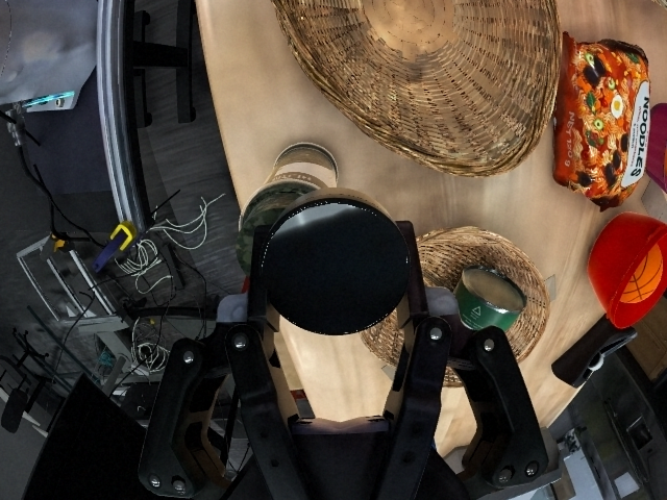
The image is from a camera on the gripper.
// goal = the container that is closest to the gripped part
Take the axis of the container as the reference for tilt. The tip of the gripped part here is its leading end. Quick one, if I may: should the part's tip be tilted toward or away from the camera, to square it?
Toward
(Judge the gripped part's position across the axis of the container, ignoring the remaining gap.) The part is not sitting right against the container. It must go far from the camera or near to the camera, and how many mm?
Far from the camera, by 7 mm.
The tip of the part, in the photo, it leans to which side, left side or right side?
right
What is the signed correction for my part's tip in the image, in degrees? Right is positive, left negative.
-3°
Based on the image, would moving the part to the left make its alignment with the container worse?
No
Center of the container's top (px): (285, 255)
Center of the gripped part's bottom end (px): (335, 252)
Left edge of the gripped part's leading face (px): (270, 244)
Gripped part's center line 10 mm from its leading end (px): (335, 263)
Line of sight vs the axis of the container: 33°
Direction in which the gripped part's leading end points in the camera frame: [0.01, -0.36, 0.93]
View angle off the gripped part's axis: 22°
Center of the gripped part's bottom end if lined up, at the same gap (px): (283, 262)
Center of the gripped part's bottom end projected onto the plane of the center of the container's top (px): (334, 245)
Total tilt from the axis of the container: 10°
